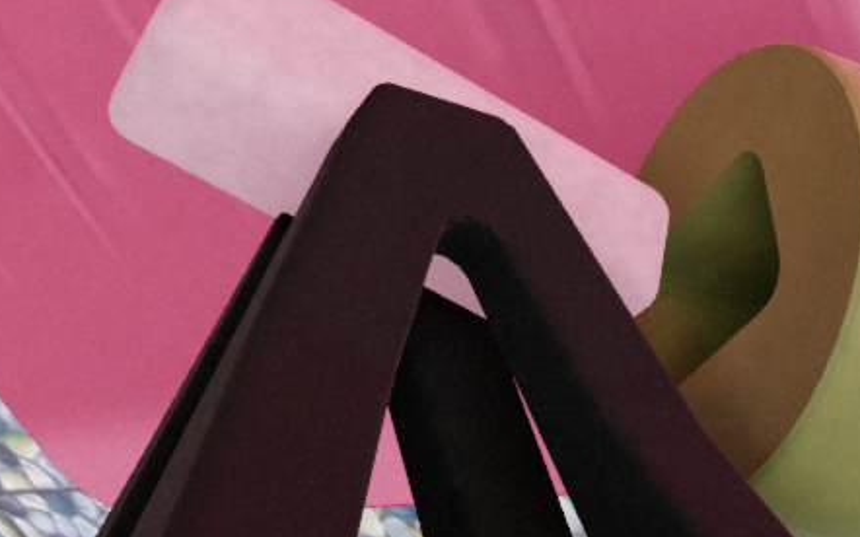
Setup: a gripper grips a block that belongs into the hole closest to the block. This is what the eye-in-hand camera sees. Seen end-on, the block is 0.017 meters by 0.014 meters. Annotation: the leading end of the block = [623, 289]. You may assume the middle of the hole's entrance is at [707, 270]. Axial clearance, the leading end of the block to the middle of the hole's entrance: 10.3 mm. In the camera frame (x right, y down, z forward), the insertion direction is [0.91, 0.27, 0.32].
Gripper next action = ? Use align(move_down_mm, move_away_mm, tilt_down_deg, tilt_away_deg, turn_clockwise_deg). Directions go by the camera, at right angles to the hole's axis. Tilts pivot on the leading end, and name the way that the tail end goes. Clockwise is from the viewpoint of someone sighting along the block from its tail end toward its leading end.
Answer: align(-4.1, 3.8, 12, -3, -4)

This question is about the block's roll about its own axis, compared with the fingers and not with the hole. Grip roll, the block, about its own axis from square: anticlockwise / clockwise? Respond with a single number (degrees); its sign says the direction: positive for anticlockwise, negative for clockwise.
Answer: -2
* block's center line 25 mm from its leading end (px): [399, 164]
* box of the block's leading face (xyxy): [566, 198, 681, 378]
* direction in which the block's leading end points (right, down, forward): [0.84, 0.47, 0.25]
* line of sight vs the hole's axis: 60 degrees
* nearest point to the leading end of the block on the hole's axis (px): [618, 244]
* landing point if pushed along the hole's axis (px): [714, 315]
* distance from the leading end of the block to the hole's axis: 5.6 mm
